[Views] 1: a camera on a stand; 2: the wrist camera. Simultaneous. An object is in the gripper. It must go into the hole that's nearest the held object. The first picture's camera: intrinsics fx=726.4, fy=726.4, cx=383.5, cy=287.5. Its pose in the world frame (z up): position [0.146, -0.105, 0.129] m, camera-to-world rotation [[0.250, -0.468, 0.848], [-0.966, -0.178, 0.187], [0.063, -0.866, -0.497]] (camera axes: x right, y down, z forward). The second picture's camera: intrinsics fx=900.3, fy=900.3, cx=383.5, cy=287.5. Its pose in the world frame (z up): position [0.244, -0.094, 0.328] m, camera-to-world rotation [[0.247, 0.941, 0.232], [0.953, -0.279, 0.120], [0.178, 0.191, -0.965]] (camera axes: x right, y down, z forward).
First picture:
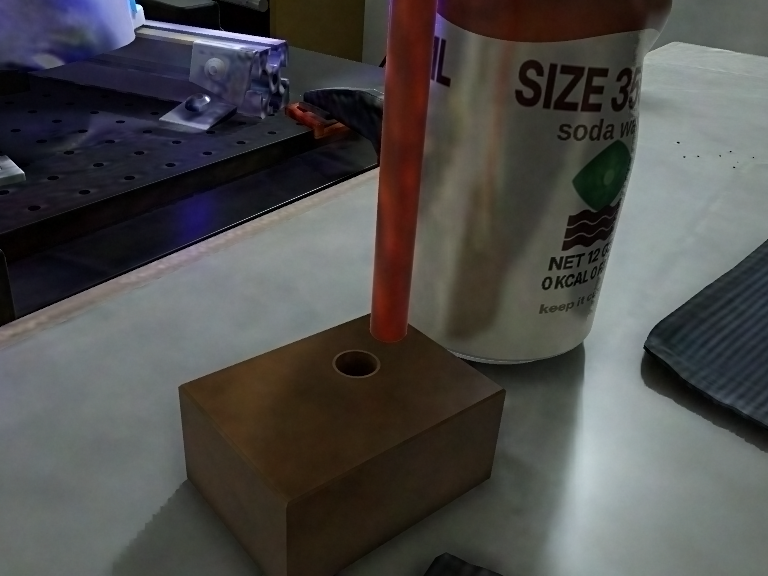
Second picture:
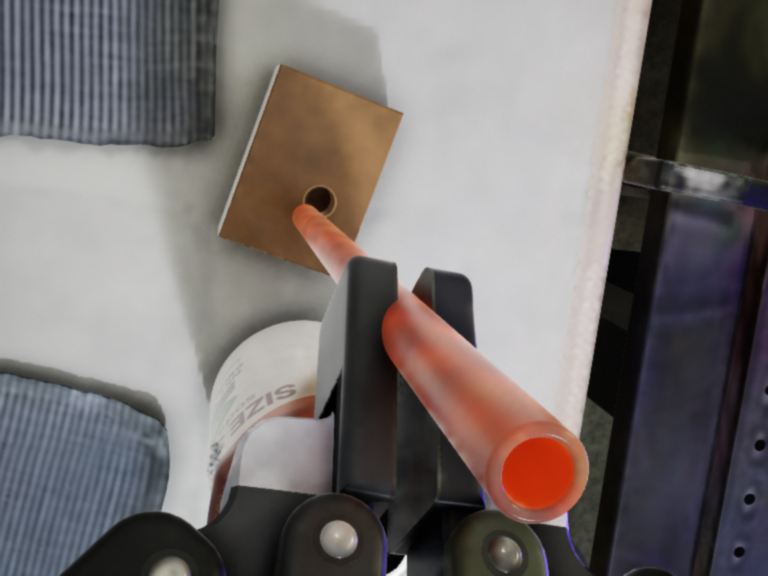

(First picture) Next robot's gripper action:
Shift the object 6.9 mm left and 0.9 mm towards the camera. Then push it straight in.

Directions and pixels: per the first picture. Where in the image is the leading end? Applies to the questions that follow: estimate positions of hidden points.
[388, 332]

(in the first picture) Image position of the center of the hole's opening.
[356, 363]

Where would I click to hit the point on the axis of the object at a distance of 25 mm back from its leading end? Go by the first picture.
[395, 236]

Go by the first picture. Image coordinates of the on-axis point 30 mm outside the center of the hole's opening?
[362, 250]

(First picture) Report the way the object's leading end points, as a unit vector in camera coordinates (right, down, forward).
[-0.06, 0.85, 0.52]

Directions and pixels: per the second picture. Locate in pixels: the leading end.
[305, 217]

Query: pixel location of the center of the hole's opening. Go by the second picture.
[319, 201]

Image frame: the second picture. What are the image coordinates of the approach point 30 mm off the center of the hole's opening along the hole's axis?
[330, 211]

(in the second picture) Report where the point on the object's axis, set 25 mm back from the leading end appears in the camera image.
[312, 225]

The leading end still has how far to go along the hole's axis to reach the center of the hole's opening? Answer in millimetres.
8.8 mm

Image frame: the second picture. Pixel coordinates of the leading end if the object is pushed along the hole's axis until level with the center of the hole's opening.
[302, 214]

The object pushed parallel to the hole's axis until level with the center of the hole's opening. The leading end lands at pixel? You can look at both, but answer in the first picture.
[385, 363]
